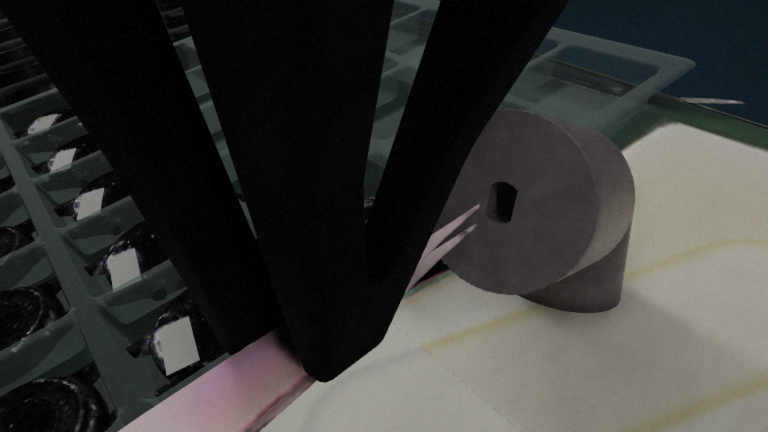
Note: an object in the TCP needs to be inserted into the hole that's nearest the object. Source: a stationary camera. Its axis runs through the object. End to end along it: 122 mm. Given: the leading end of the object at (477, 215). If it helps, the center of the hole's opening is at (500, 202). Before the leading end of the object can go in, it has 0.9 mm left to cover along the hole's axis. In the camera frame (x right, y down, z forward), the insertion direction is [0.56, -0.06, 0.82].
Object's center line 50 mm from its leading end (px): (362, 301)
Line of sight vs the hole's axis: 23 deg
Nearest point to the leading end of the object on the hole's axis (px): (499, 202)
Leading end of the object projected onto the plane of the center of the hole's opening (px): (478, 215)

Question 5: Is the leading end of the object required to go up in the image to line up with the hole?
Yes

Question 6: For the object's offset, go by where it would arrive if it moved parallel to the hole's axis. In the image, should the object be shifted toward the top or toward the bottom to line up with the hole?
Toward the top

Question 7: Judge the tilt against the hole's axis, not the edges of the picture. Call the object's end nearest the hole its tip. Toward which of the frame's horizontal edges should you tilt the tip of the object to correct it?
Toward the bottom edge

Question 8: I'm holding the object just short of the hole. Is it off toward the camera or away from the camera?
It's off away from the camera.

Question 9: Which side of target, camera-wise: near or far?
Far.
